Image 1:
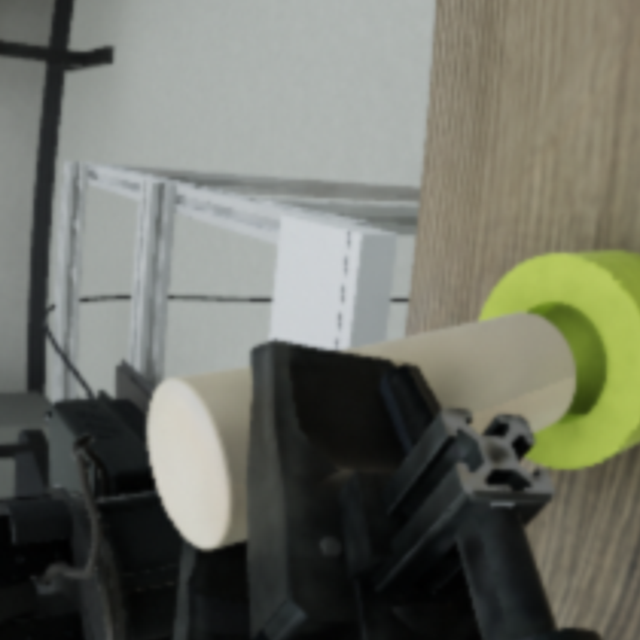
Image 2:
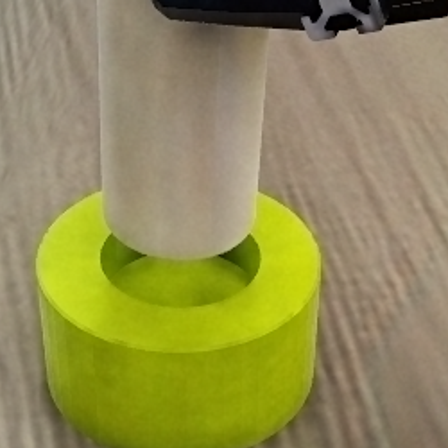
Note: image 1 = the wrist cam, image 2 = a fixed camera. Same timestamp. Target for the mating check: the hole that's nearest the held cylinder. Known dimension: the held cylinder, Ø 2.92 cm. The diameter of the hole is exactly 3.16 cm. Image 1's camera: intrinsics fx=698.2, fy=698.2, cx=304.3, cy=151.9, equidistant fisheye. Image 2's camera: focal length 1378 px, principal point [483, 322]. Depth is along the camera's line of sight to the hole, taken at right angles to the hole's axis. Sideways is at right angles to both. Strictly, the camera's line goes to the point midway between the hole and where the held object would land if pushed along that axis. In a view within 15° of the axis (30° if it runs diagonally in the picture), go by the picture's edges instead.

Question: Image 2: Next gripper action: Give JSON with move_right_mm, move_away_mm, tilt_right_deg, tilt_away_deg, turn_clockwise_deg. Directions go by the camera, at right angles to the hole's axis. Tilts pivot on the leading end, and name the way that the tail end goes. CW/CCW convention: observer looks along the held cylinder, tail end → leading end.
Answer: {"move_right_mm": 0.2, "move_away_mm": 0.3, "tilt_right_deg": -2, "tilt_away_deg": 3, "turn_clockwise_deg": 0}
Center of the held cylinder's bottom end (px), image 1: [527, 371]
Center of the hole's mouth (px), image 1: [554, 363]
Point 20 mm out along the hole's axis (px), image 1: [505, 375]
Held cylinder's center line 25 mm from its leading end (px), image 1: [458, 393]
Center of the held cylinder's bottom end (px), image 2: [179, 212]
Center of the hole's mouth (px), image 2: [181, 256]
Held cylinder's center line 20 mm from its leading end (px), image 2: [182, 130]
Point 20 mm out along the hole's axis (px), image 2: [180, 174]
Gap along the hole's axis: 11.2 mm
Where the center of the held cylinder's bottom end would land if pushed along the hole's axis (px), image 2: [180, 257]
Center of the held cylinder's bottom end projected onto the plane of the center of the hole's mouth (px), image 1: [553, 364]
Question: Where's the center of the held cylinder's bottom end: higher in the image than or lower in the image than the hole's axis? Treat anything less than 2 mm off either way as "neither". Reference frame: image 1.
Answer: neither
